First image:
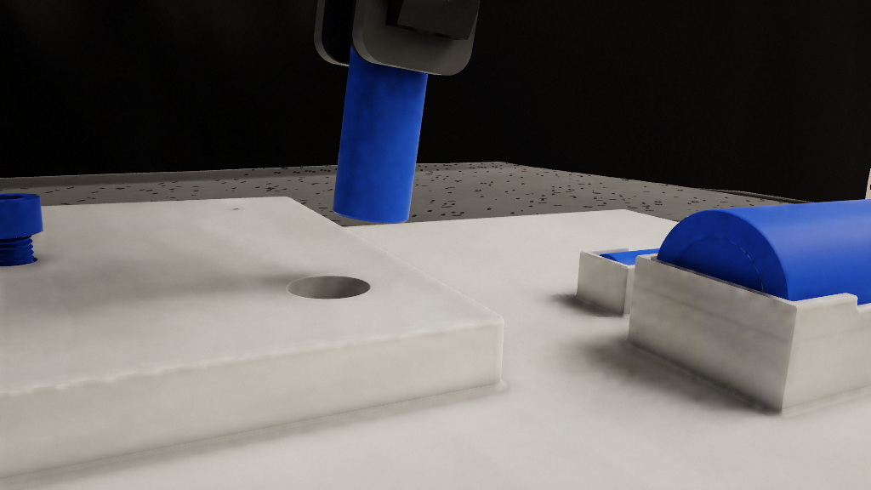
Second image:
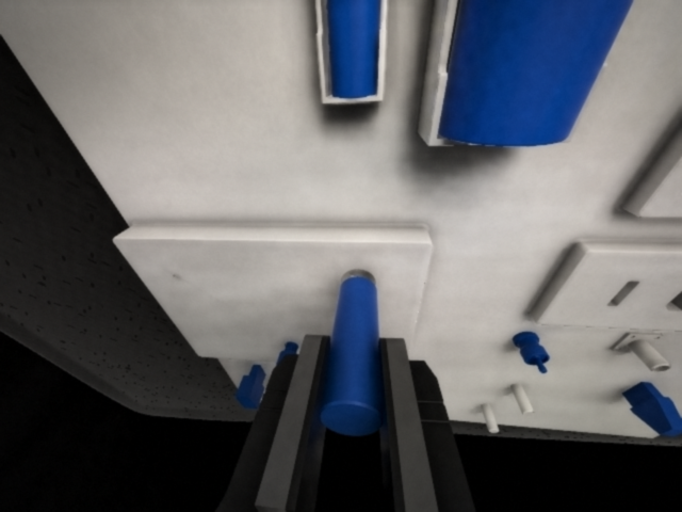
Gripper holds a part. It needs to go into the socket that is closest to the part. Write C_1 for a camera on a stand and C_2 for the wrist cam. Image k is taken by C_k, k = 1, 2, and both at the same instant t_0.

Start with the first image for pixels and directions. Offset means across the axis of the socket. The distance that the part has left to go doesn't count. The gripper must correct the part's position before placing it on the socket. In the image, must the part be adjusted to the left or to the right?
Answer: To the left
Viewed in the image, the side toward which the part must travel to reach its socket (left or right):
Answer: Left
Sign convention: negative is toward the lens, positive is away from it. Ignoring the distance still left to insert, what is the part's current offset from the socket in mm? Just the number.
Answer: 2.4
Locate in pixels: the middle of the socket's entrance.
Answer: (328, 286)
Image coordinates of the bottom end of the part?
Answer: (370, 216)
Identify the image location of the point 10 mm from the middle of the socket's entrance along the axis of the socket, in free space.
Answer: (328, 238)
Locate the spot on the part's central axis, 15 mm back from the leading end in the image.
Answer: (379, 143)
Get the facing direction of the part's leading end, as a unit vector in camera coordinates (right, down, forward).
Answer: [-0.14, 0.98, 0.17]
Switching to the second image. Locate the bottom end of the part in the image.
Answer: (358, 291)
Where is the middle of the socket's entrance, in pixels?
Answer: (358, 282)
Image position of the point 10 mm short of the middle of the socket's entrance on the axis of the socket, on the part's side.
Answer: (357, 298)
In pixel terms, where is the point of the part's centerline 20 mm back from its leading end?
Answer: (356, 328)
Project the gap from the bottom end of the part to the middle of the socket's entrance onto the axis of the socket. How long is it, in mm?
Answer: 14.3 mm
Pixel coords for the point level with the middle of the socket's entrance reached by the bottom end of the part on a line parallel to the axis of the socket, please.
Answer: (359, 269)
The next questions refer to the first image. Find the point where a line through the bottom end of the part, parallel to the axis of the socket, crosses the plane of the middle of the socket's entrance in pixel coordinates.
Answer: (369, 283)
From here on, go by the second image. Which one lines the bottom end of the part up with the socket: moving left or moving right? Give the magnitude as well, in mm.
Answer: 0.3 mm left
